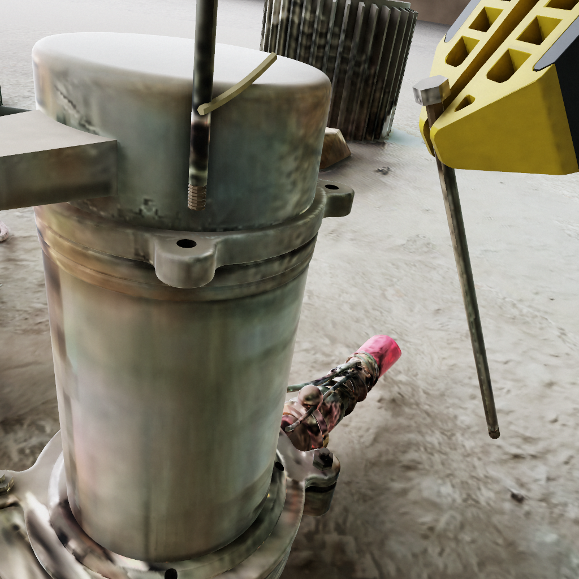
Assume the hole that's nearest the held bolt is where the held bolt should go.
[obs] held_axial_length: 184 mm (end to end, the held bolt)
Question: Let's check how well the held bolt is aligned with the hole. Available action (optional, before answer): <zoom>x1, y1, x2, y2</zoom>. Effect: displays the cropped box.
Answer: <zoom>110, 100, 300, 290</zoom>
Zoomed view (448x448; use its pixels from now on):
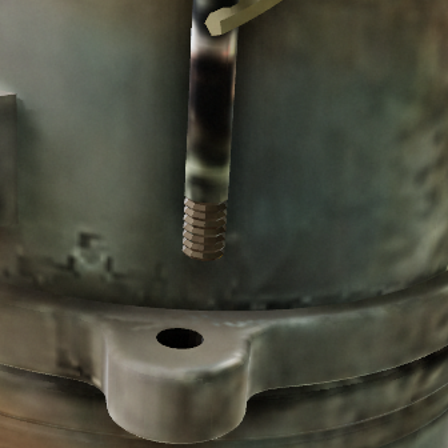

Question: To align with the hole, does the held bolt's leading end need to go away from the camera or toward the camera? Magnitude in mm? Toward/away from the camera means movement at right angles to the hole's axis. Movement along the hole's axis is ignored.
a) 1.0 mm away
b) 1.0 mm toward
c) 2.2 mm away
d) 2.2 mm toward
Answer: d

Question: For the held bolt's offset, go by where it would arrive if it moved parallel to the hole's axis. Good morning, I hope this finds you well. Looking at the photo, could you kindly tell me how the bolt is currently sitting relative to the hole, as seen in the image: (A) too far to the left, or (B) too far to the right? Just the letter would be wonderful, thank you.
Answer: B

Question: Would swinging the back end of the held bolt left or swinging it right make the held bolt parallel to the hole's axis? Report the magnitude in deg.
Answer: 0 degrees

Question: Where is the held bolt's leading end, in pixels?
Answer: (203, 254)

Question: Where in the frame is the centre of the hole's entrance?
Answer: (179, 338)

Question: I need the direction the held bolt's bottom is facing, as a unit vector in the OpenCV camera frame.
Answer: [-0.13, 0.86, 0.50]

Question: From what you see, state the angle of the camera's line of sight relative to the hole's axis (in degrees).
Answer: 63 degrees

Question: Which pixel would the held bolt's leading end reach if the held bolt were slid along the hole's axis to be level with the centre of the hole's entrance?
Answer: (199, 332)

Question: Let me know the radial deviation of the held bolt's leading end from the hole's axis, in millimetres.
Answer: 3.2 mm
